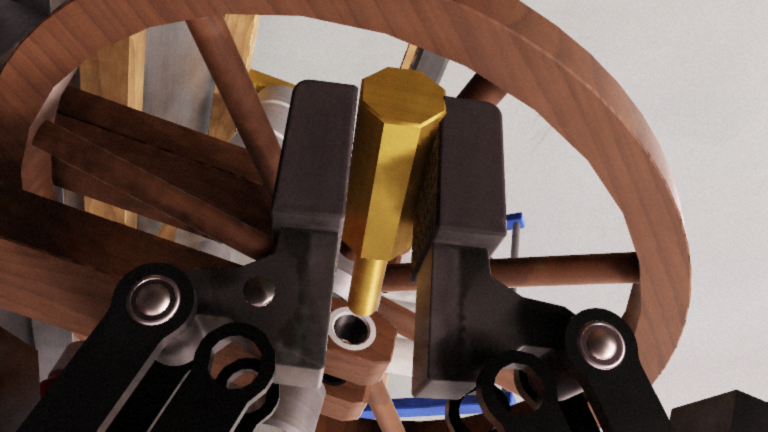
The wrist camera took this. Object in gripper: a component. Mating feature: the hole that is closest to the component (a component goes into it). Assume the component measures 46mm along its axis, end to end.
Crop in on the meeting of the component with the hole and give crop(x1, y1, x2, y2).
crop(300, 200, 500, 400)
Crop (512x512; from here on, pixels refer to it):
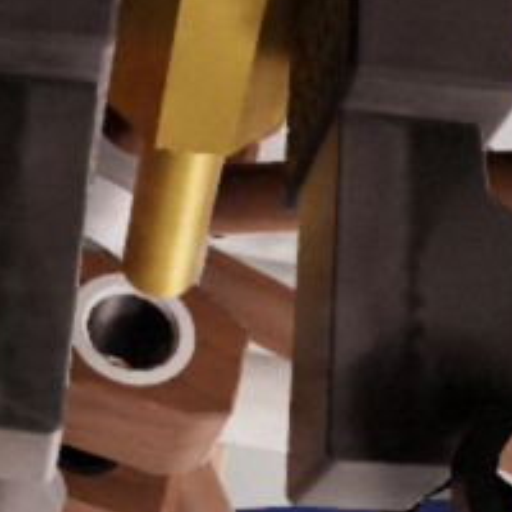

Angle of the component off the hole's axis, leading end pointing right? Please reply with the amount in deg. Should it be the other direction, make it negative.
6
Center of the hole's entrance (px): (131, 328)
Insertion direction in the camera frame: [-0.26, 0.68, 0.69]
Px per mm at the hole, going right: 14.6
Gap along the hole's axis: 7.2 mm
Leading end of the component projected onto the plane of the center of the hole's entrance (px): (133, 333)
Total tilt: 9°
